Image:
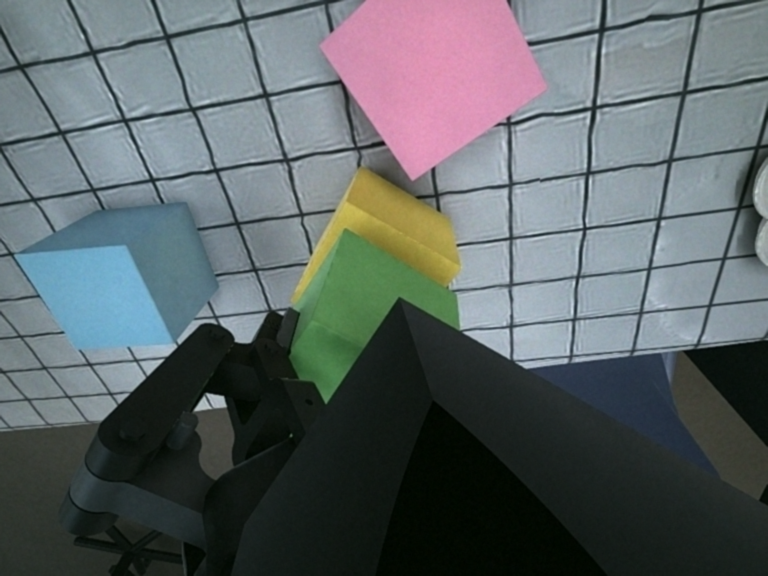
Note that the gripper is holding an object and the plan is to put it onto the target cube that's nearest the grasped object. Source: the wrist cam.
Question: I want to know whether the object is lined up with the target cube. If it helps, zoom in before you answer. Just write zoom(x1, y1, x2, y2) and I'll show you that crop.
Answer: zoom(210, 150, 540, 480)
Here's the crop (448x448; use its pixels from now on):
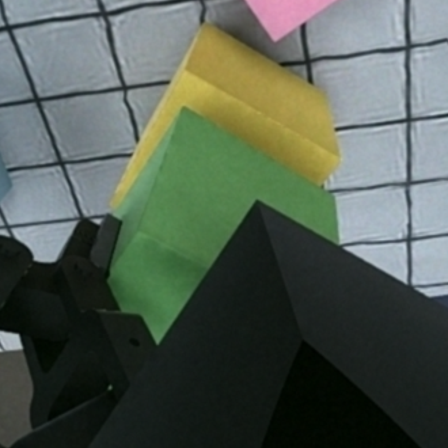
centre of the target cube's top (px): [220, 184]
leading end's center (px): [215, 210]
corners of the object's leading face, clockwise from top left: [184, 103], [335, 194], [239, 294], [104, 225]
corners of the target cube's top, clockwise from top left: [183, 69], [343, 161], [250, 276], [107, 206]
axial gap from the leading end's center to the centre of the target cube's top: 4 mm
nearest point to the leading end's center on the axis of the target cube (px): [219, 190]
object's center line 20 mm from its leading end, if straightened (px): [210, 239]
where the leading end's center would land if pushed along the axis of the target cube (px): [216, 204]
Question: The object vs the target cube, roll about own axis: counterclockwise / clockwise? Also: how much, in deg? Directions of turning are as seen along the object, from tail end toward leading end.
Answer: 2.3 degrees clockwise
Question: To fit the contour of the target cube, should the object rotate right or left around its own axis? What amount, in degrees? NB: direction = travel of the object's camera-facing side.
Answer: 2.3 degrees left
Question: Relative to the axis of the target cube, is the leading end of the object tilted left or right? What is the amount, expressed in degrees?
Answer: 0.9 degrees right
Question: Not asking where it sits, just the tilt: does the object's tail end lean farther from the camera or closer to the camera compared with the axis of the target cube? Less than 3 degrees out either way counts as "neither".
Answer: farther
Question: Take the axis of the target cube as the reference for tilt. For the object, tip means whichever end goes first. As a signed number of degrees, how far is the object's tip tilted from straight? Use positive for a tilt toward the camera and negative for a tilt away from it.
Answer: +4.0°
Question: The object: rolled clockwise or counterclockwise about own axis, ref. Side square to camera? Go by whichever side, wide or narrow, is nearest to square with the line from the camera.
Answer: clockwise
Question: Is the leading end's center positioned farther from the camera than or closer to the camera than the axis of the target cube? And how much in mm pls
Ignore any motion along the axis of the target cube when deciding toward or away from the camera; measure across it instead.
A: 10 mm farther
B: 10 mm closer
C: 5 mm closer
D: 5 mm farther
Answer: A
